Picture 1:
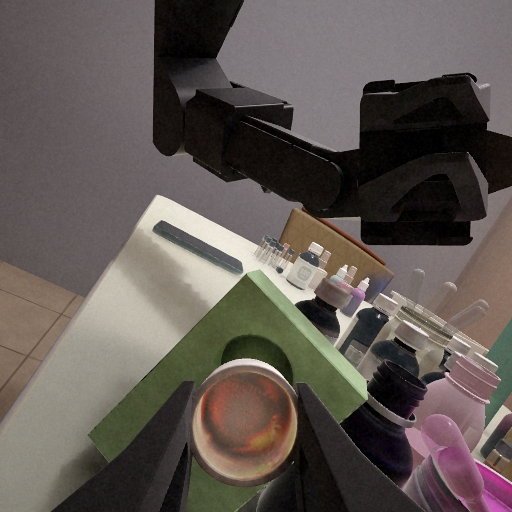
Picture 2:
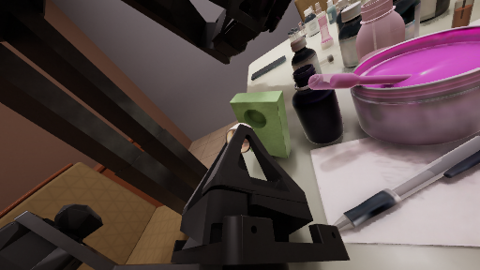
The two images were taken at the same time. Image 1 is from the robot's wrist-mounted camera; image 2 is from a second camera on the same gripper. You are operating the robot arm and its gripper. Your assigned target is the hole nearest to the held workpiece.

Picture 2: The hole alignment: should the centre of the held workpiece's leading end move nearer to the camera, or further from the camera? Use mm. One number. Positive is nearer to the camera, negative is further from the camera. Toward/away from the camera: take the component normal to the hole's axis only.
-7

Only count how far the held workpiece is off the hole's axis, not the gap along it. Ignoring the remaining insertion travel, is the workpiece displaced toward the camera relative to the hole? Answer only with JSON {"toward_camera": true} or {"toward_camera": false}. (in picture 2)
{"toward_camera": true}

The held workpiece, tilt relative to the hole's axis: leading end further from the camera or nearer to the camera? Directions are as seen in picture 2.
further

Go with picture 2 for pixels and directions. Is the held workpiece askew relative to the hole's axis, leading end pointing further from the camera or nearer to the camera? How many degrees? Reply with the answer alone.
further, 16.2°
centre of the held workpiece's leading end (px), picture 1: (245, 407)
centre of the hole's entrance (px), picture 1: (251, 375)
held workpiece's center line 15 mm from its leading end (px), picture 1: (245, 424)
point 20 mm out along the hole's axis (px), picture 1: (236, 395)
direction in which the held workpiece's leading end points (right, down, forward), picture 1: [-0.02, 0.10, 0.99]
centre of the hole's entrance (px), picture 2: (254, 119)
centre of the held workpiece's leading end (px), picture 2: (244, 134)
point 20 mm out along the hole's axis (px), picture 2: (248, 130)
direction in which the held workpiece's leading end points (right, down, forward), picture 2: [0.44, -0.49, 0.75]
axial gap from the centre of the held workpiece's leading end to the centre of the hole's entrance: 33 mm
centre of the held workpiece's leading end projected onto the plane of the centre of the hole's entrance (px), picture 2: (255, 115)
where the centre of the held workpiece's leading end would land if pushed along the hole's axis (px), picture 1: (269, 371)

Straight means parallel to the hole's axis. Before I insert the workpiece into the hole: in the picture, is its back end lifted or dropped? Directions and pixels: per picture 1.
Lifted

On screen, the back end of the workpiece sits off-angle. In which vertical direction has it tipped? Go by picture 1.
Up
